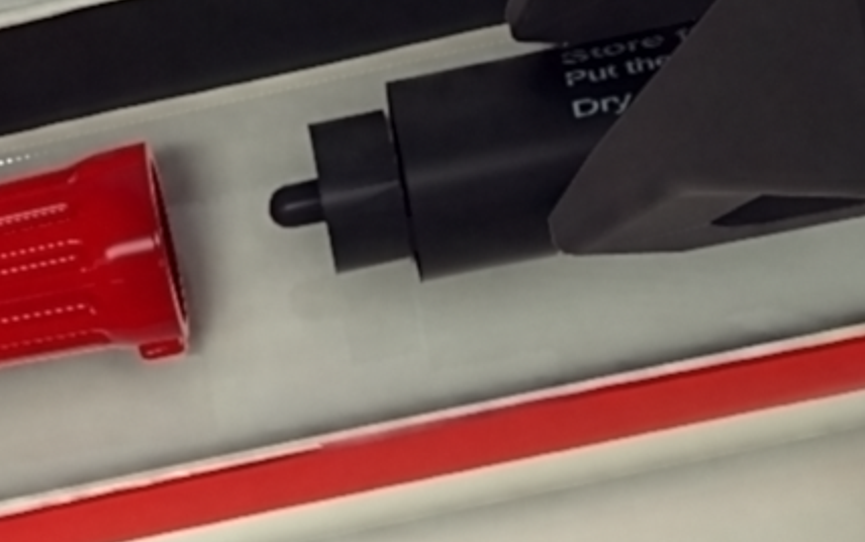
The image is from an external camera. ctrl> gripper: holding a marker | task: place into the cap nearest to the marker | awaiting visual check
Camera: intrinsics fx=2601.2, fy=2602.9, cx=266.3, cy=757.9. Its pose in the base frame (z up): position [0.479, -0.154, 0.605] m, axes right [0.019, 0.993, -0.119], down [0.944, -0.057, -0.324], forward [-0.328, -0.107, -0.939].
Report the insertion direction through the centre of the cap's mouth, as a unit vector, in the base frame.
[0.14, -0.99, 0.00]
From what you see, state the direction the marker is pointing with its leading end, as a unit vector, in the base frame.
[0.14, -0.99, 0.00]
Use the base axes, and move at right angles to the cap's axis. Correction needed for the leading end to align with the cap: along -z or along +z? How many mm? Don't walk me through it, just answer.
+z, 1 mm
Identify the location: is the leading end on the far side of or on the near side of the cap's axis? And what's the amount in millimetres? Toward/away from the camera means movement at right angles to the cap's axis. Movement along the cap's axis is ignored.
Unclear from this view: somewhere between 8 mm to the near side and 5 mm to the far side. I'd look again from closer, or from another side.
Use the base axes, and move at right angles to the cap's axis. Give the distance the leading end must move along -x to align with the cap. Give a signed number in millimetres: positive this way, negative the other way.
-2
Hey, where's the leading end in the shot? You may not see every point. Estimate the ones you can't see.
[267, 211]
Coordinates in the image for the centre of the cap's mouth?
[168, 242]
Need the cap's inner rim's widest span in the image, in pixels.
169 px
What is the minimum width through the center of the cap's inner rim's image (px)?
10 px
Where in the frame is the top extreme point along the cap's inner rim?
[150, 157]
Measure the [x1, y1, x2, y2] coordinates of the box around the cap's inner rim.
[150, 158, 185, 324]
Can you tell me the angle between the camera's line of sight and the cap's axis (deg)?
87°
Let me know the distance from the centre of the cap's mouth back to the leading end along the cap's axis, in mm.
9 mm
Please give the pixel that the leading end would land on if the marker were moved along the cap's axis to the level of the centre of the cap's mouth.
[167, 231]
